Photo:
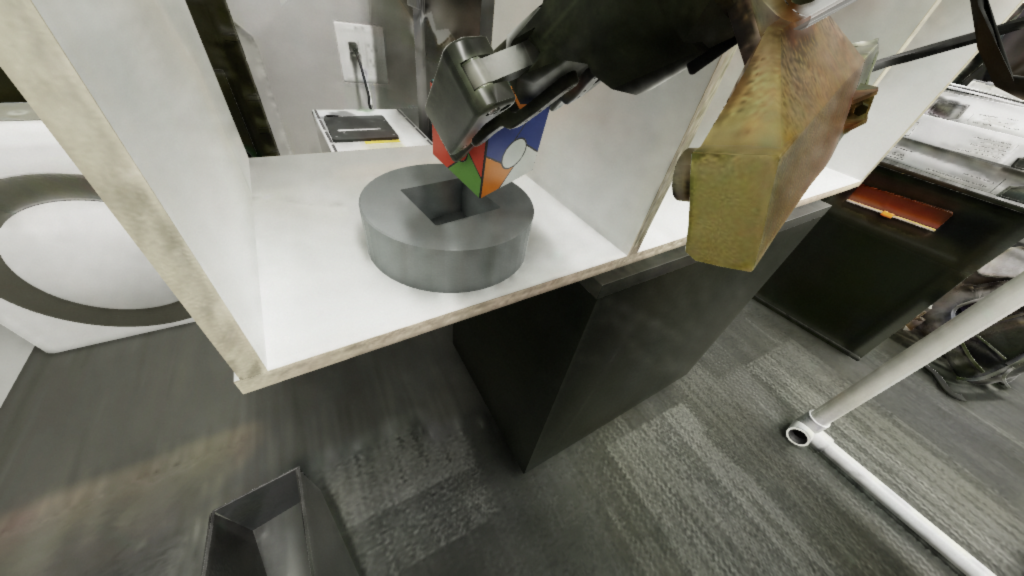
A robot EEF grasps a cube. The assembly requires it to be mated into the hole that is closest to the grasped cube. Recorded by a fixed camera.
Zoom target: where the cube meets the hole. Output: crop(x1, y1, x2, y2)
crop(320, 10, 620, 310)
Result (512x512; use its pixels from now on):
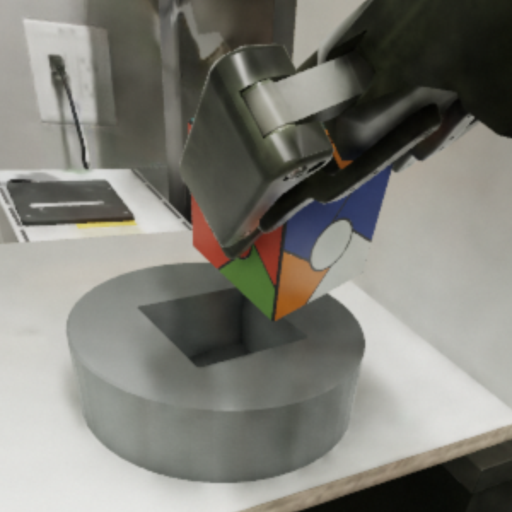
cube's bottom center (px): (279, 260)
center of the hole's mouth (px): (223, 322)
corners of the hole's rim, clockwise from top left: (136, 306), (242, 285), (309, 337), (198, 368)
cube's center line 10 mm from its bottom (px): (281, 242)
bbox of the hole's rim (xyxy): [136, 285, 309, 368]
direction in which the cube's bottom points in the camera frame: [-0.17, 0.49, 0.86]
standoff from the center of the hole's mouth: 0.026 m
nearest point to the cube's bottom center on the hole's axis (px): (223, 269)
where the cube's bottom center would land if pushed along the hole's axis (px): (275, 311)
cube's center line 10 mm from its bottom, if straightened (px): (280, 239)
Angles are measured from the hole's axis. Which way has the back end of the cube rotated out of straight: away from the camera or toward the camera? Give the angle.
Toward the camera, 17°
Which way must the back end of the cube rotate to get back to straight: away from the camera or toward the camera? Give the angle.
Away from the camera, 17°
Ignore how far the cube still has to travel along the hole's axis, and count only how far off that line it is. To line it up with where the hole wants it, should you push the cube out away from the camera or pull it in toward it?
Pull in
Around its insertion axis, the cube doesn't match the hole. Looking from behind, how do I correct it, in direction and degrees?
Clockwise by 8°
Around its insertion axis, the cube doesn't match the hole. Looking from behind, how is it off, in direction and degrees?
Counter-clockwise by 8°
